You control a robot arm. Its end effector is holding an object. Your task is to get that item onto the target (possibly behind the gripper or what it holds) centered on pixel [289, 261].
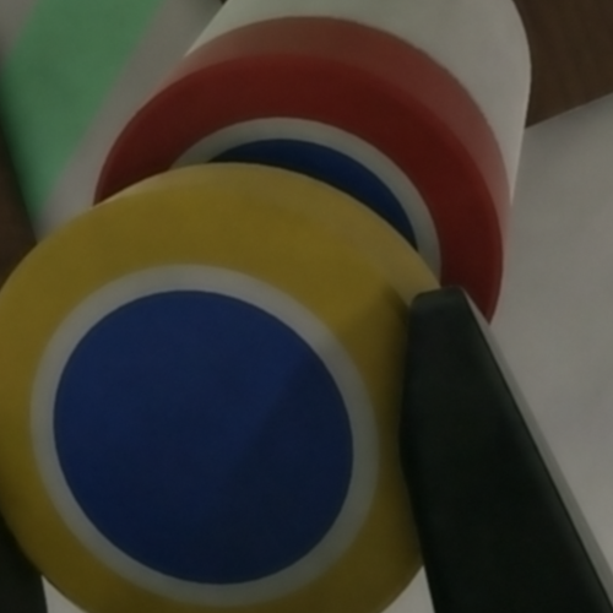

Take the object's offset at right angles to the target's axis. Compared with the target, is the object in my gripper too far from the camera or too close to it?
It's too far from the camera.

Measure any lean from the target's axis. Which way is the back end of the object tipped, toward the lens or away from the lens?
Toward the lens

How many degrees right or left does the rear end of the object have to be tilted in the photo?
7° right.
